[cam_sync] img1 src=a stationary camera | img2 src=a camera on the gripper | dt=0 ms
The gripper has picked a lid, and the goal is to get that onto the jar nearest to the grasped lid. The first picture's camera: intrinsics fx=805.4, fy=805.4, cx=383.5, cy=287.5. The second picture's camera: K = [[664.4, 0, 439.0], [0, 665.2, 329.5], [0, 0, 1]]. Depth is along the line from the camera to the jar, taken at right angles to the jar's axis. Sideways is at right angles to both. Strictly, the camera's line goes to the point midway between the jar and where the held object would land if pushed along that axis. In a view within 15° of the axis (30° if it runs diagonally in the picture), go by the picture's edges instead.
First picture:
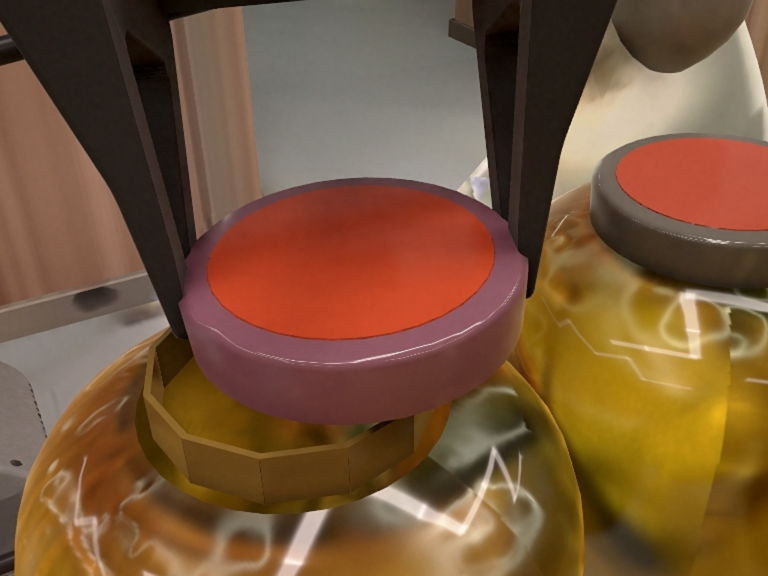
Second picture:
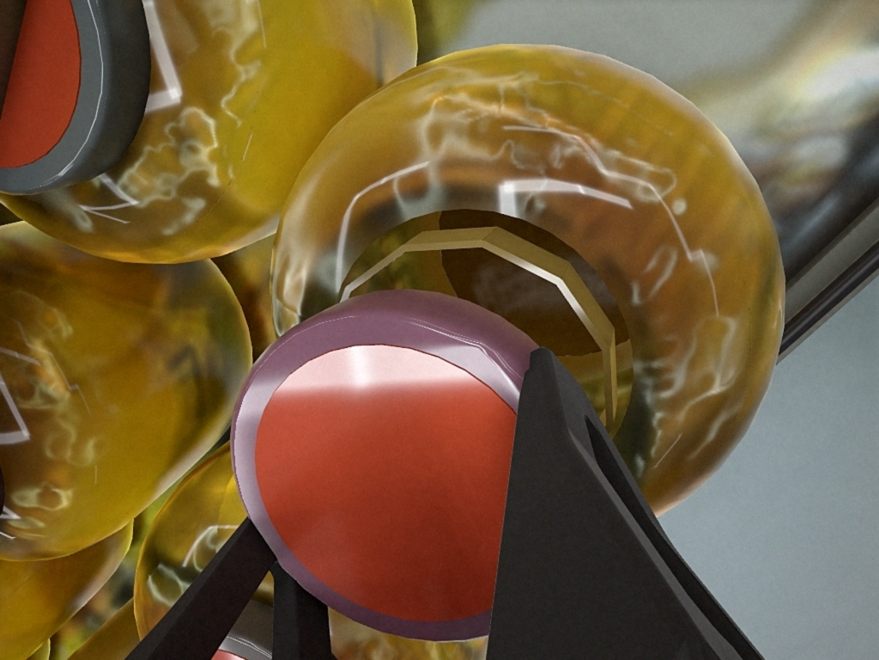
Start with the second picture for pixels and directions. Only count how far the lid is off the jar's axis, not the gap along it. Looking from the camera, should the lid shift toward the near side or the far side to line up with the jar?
Near side
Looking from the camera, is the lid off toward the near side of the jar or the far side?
Far side
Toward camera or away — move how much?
16.3 mm toward the camera.
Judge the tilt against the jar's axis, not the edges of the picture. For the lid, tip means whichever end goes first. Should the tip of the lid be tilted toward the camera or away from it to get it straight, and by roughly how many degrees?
Toward the camera, 3°
